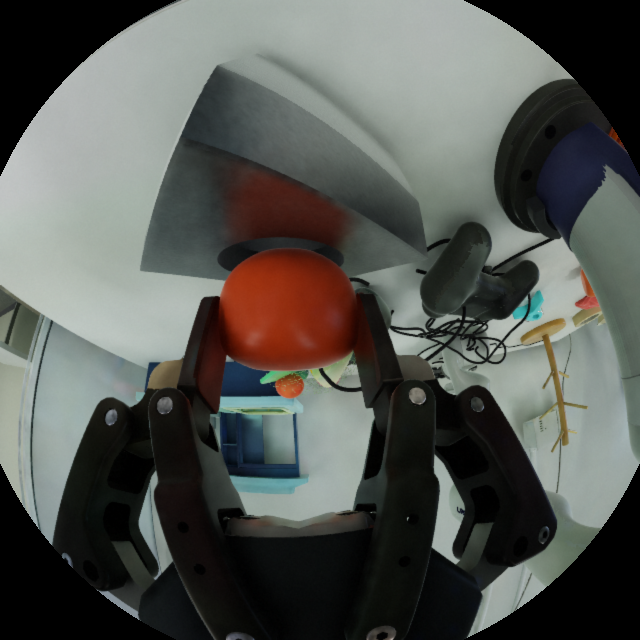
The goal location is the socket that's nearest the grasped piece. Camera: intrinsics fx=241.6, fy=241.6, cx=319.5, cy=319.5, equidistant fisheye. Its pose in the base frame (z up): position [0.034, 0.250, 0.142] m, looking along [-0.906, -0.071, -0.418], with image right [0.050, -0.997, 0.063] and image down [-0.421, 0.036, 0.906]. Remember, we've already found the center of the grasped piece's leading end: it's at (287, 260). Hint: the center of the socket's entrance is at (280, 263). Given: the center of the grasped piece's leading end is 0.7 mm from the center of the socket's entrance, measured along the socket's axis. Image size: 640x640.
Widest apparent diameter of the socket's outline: 126 px
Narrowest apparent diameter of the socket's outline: 41 px
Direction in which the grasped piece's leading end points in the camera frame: [-0.03, -1.00, 0.07]
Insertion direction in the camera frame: [-0.02, -1.00, 0.08]
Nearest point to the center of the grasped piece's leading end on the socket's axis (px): (280, 264)
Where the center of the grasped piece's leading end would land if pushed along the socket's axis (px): (287, 258)
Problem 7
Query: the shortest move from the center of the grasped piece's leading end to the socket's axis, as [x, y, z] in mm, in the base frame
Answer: [-5.2, 3.2, -2.0]
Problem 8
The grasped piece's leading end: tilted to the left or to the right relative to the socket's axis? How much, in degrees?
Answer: 0 deg
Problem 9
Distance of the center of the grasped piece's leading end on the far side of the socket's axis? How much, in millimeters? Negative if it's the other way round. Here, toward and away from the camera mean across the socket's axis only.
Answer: -5.8
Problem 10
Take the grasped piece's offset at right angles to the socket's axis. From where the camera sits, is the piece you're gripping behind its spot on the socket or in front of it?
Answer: In front
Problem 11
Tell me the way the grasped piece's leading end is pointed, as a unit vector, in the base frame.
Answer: [0.36, -0.01, -0.93]
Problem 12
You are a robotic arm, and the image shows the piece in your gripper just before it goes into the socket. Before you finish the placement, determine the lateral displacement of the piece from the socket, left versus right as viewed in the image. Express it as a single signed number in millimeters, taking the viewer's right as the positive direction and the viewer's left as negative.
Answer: +2.8 mm
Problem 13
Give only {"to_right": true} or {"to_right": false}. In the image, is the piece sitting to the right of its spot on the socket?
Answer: {"to_right": true}
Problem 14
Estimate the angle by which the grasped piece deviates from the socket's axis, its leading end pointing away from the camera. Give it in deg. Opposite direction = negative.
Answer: -1
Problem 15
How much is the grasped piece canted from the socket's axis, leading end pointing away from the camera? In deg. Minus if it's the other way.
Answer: -1
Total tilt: 1 deg
